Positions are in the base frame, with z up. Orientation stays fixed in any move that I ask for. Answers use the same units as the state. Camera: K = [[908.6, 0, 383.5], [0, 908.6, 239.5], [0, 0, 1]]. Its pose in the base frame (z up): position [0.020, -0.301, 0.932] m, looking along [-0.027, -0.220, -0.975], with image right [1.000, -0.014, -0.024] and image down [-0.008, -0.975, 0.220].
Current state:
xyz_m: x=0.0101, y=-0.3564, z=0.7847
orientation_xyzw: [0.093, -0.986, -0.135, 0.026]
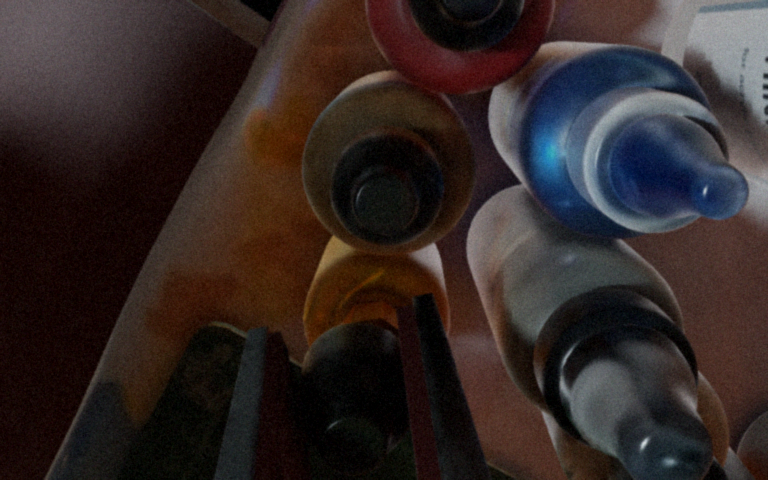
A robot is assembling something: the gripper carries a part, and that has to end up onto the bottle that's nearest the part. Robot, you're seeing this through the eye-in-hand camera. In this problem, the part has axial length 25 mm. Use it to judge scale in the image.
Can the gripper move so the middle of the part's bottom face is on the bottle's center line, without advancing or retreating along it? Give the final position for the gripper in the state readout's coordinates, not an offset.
x=0.0123, y=-0.3574, z=0.7847

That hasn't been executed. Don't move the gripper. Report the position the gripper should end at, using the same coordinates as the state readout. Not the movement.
x=0.0101, y=-0.3564, z=0.7847

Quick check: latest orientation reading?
[0.093, -0.986, -0.135, 0.026]
